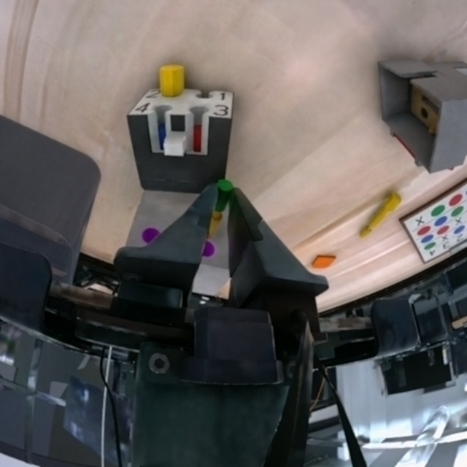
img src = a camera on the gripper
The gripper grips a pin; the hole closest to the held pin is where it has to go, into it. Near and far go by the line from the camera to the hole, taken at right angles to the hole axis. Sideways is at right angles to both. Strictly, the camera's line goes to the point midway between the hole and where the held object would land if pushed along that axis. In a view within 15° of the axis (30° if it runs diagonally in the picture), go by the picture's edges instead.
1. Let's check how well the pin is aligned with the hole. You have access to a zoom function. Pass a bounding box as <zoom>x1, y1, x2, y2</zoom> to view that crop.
<zoom>160, 180, 260, 280</zoom>
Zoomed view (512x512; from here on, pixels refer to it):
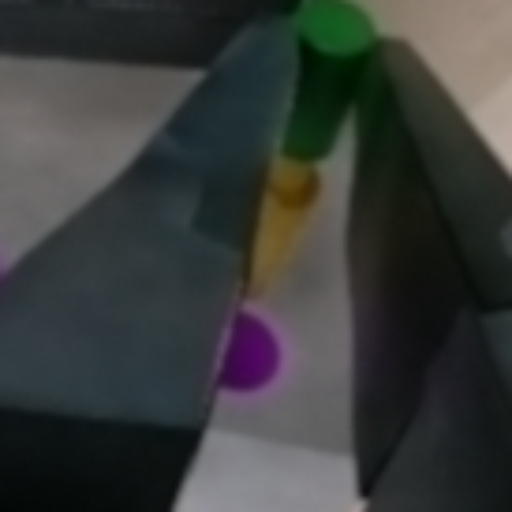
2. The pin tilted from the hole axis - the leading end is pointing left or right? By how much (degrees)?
right, 6°
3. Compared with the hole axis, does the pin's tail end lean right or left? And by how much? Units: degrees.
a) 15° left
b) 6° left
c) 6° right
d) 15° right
b
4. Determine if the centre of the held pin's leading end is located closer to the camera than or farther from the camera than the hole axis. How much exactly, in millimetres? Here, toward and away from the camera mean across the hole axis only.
farther, 9 mm
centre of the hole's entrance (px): (234, 349)
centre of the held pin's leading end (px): (250, 295)
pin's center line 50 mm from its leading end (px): (325, 58)
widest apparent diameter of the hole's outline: 86 px
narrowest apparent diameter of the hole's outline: 72 px
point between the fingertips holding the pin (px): (329, 40)
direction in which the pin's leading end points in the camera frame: [-0.25, 0.56, 0.79]
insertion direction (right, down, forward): [-0.36, 0.53, 0.77]
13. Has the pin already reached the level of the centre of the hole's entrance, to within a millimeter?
yes
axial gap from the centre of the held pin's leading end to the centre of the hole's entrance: 1 mm
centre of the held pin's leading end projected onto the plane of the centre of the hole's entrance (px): (248, 298)
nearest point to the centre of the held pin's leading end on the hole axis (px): (236, 346)
